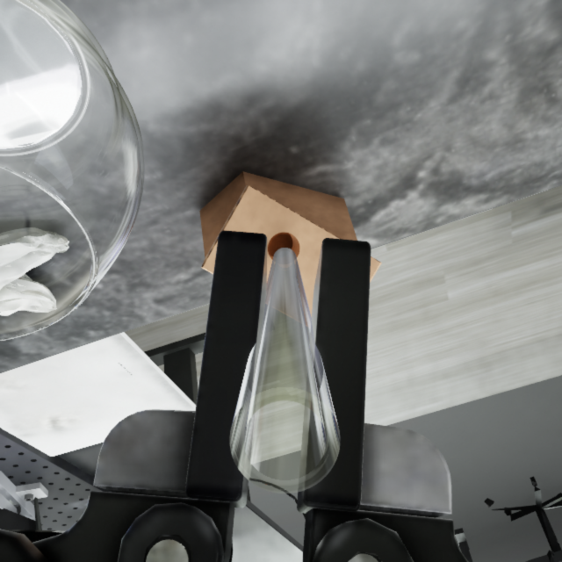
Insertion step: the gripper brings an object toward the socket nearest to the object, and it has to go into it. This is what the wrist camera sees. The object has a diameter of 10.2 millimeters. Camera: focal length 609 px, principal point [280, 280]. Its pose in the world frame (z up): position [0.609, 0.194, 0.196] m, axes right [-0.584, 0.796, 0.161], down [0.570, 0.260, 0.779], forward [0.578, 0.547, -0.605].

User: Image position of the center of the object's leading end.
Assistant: [284, 259]

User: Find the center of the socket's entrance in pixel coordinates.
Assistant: [283, 248]

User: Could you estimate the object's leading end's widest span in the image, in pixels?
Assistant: 24 px

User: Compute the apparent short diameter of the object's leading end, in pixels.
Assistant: 23 px

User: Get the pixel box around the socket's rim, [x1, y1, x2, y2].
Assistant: [267, 232, 299, 264]

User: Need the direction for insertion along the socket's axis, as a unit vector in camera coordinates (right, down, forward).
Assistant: [-0.08, -0.14, 0.99]

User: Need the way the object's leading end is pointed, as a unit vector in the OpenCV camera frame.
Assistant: [0.01, -0.12, 0.99]

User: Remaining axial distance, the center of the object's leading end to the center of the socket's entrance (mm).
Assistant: Unclear from nearly end-on: probably 0 to 14 mm. A look from the side would settle it.

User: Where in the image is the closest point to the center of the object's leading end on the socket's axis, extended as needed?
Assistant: [283, 248]

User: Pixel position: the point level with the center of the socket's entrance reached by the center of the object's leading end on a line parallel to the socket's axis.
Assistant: [284, 259]

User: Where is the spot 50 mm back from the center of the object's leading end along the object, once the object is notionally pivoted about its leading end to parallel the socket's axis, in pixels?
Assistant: [297, 273]

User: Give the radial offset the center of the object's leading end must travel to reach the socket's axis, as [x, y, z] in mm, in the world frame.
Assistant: [-2.8, -1.9, -3.2]

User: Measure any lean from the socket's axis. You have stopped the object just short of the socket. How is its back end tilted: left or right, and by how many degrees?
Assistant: Left, 5°

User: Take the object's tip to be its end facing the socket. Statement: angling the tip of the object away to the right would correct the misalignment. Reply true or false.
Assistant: false

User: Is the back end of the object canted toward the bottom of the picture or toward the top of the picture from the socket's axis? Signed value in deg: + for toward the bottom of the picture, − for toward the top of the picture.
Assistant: -1

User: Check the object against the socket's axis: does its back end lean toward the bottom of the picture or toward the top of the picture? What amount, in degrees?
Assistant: Up, 1°

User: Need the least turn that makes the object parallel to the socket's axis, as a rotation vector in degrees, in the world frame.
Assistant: [-4, -1, -3]

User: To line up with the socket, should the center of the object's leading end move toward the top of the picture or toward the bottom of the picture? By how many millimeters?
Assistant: Up, 4.6 mm

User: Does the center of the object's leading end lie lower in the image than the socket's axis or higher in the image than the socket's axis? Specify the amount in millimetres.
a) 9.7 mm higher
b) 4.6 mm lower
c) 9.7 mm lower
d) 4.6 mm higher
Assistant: b

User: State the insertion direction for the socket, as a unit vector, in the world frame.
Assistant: [0.54, 0.44, -0.72]
